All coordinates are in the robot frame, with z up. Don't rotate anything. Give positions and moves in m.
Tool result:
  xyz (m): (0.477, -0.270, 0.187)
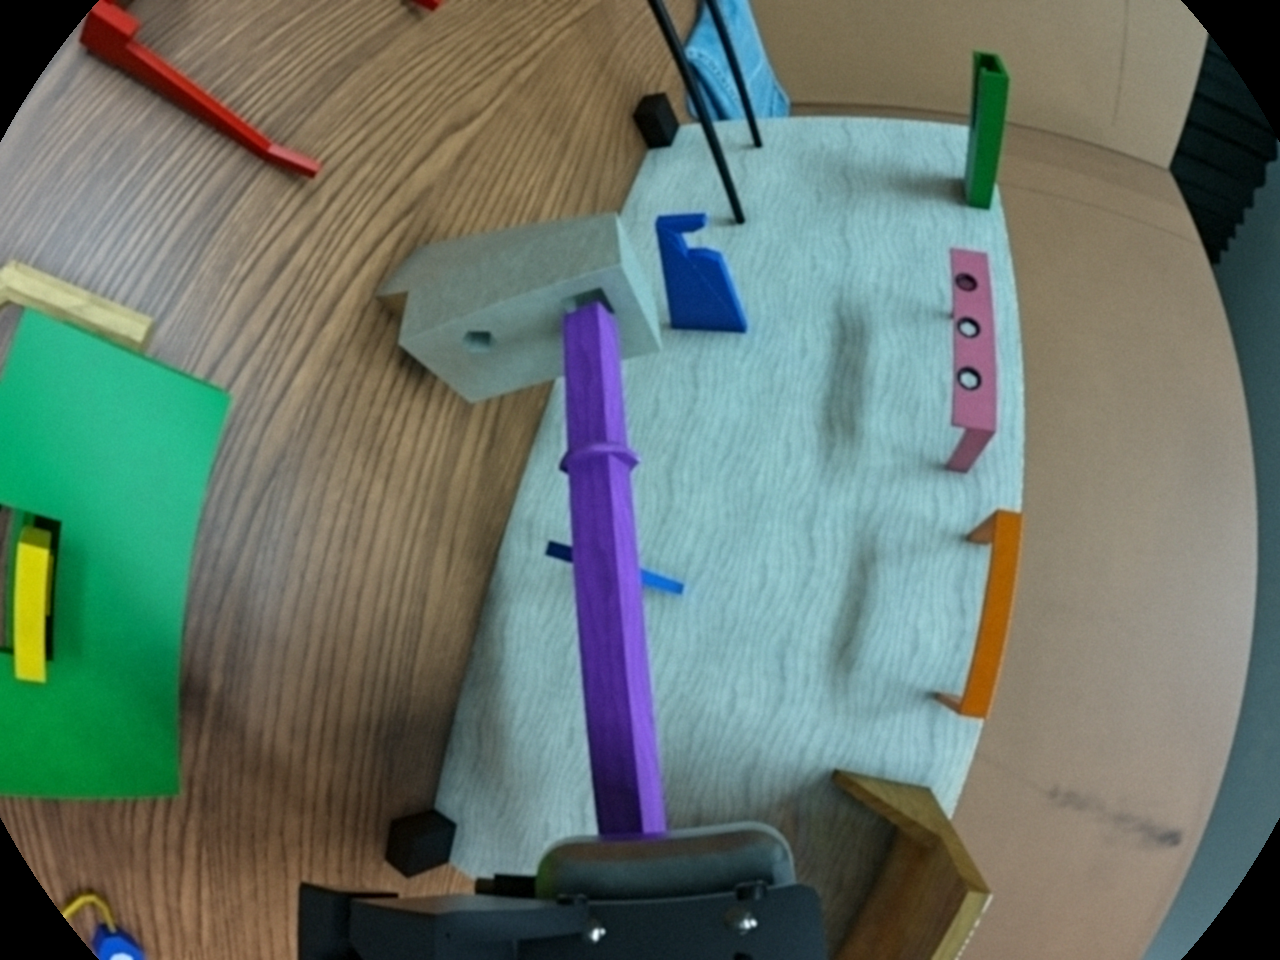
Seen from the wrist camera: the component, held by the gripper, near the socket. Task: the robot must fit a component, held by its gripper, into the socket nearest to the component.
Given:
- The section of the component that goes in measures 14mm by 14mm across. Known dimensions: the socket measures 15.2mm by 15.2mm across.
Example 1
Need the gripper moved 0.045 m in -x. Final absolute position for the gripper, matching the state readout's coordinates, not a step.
(0.432, -0.270, 0.187)
